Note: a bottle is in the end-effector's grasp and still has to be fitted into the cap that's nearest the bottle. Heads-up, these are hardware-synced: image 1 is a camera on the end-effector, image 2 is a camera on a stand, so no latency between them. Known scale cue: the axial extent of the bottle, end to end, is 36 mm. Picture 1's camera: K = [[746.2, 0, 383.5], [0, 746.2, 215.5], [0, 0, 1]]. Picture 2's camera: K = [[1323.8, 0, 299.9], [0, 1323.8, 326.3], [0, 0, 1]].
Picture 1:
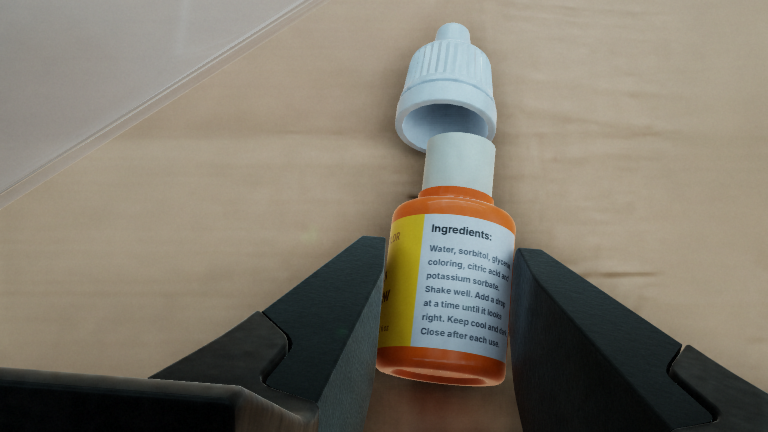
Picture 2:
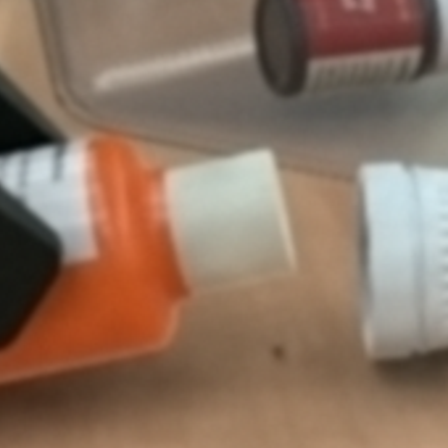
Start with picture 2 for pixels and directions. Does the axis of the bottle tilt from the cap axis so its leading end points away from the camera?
no
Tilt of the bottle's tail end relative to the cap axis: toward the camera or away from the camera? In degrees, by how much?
away, 4°
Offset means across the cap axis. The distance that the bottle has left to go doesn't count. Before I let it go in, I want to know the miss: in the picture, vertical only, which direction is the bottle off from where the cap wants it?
Up
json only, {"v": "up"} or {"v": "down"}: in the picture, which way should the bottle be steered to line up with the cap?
{"v": "down"}
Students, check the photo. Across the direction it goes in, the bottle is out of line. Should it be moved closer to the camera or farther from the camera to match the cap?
Farther
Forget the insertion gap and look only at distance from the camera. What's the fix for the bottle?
Move it away from the camera.
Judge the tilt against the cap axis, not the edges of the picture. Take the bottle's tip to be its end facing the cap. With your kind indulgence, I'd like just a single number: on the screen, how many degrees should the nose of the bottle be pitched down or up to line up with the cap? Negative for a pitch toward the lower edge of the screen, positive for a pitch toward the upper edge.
-9°
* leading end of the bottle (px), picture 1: (461, 146)
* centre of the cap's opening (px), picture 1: (444, 129)
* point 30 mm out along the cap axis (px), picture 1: (430, 293)
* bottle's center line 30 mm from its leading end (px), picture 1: (442, 335)
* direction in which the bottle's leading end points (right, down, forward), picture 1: [0.12, -0.94, 0.31]
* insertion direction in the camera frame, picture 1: [0.11, -0.88, 0.47]
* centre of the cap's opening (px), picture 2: (364, 262)
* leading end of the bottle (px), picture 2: (282, 211)
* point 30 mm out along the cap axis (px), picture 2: (26, 278)
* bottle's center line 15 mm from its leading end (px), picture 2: (111, 247)
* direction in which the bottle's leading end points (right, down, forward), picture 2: [0.98, -0.20, -0.06]
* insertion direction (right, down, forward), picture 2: [1.00, -0.05, 0.02]
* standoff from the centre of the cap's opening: 7.1 mm
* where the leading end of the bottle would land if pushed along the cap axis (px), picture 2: (365, 207)
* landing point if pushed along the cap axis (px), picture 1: (463, 110)
